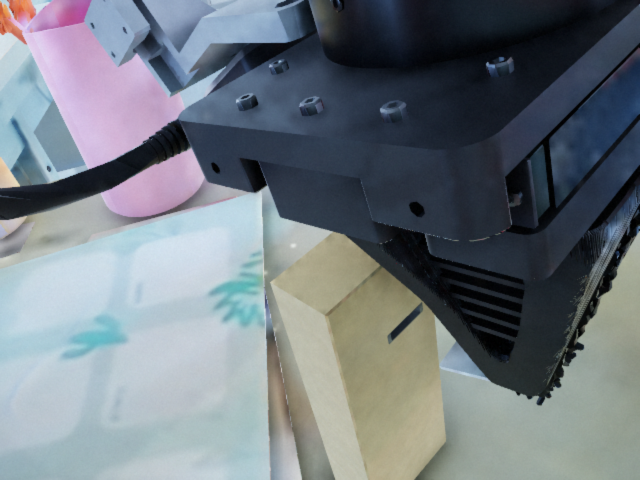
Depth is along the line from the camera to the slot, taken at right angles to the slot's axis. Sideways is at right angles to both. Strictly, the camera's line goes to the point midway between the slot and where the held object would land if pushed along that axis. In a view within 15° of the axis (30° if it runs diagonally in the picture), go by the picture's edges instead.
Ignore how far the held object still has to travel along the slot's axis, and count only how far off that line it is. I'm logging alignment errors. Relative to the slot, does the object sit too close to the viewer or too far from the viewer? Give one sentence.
It sits too far from the viewer.

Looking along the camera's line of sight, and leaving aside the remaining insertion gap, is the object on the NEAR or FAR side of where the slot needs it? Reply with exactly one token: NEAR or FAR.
FAR

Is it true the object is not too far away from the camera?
No

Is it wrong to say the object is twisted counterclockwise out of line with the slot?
No

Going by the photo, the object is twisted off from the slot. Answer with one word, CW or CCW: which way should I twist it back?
CW

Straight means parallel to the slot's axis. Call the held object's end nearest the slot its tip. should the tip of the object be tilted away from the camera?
no

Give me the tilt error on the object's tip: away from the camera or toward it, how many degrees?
Away from the camera, 15°

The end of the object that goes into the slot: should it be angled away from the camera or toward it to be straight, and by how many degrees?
Toward the camera, 15°

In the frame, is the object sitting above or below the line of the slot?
Below

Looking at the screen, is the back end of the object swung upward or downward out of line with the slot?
upward

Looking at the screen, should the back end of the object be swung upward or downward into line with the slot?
downward
